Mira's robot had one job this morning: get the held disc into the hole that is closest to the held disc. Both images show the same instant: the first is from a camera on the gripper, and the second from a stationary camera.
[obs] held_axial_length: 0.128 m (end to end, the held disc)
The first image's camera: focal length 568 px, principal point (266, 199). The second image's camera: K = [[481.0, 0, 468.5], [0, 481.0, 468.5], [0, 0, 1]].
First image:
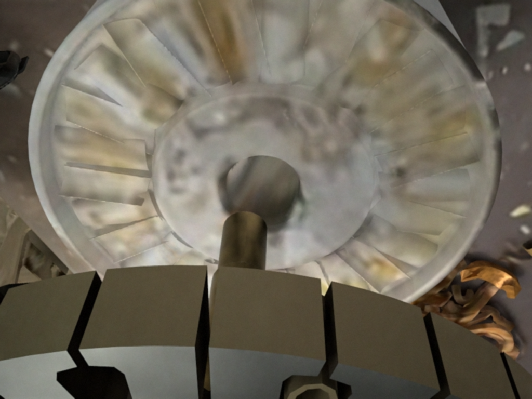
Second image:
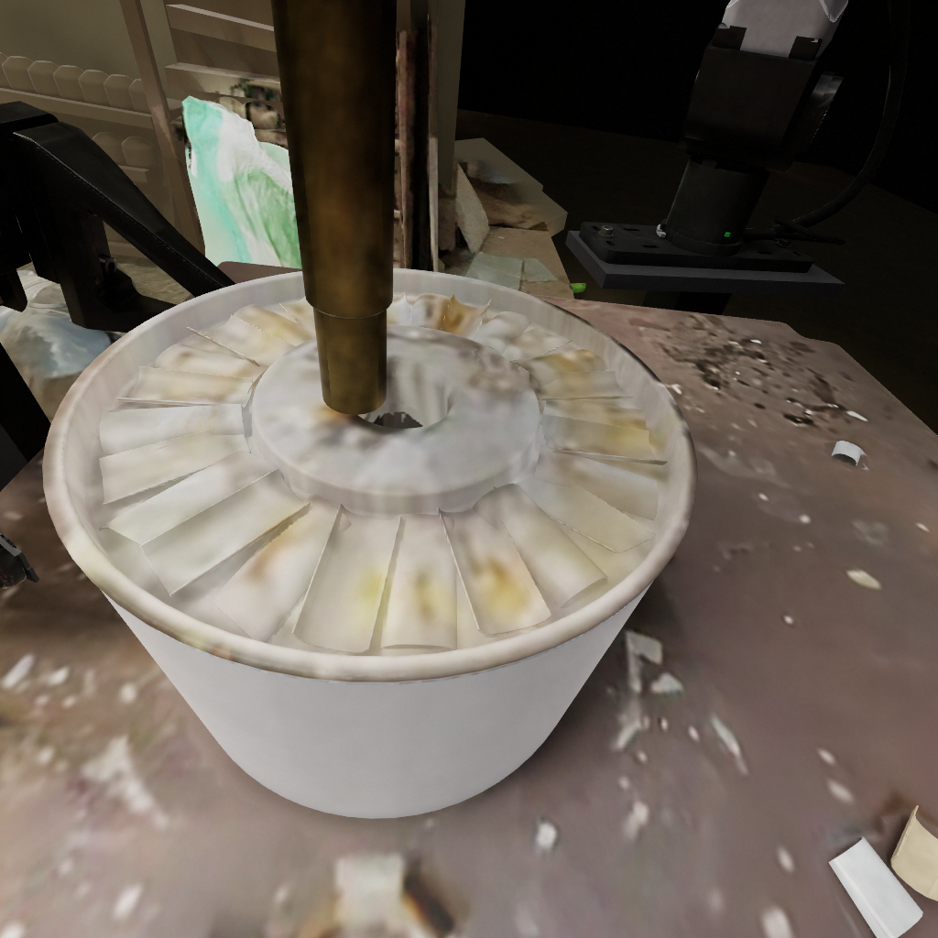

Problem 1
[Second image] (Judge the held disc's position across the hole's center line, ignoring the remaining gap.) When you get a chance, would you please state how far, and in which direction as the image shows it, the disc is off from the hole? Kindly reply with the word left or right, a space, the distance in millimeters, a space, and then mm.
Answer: left 10.3 mm
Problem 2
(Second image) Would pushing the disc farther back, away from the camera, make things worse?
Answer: No
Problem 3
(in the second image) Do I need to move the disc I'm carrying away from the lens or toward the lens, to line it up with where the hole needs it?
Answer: I need to move it away from the lens.
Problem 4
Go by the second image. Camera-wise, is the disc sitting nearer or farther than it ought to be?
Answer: nearer
